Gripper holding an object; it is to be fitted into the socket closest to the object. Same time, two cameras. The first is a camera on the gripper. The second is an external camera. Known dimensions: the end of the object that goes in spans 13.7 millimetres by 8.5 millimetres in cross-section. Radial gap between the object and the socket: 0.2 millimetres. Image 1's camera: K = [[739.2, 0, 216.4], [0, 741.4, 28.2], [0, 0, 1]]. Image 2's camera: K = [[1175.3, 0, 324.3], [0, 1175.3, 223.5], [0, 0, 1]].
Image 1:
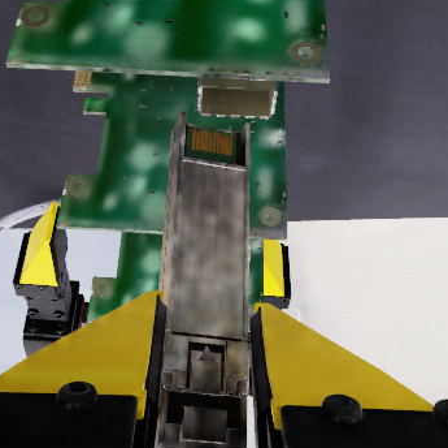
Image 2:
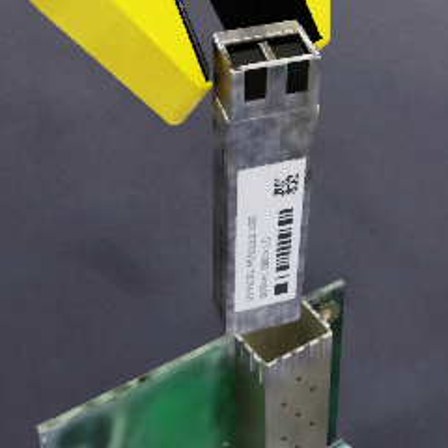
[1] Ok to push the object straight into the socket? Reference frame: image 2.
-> Not yet. Tilt the object's tail end 2.1 degrees left and 2.6 degrees away from the camera, pivoting on its leading end. Twist it 14.8 degrees counterclockwise, as seen from its tail end. Move the object 4.9 mm right and 1.5 mm away from the camera. Then slide it straight in.
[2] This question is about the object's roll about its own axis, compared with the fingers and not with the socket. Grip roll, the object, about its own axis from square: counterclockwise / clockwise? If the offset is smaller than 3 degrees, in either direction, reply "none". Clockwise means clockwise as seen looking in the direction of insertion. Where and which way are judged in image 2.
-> Clockwise
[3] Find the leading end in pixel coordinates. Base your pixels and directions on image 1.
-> (210, 123)
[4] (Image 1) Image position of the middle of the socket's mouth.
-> (236, 102)
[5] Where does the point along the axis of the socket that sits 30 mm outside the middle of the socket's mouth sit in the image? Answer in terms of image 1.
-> (232, 247)
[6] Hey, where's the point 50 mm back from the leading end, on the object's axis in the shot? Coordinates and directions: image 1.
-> (197, 414)
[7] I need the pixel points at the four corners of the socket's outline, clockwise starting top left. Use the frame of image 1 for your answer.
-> (201, 86), (273, 89), (269, 116), (201, 113)
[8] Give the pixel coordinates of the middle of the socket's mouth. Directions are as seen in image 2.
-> (283, 331)
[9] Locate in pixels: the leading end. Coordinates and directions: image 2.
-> (255, 312)
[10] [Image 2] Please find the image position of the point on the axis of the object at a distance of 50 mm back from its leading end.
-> (265, 84)
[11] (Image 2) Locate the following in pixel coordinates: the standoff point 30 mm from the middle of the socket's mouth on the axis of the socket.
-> (284, 204)
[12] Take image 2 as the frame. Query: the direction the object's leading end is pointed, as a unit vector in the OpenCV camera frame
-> [-0.07, 0.72, 0.69]
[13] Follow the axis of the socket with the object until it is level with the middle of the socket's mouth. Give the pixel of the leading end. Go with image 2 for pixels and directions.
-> (256, 337)
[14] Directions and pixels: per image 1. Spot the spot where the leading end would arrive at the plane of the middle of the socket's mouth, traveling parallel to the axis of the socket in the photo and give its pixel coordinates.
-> (212, 96)
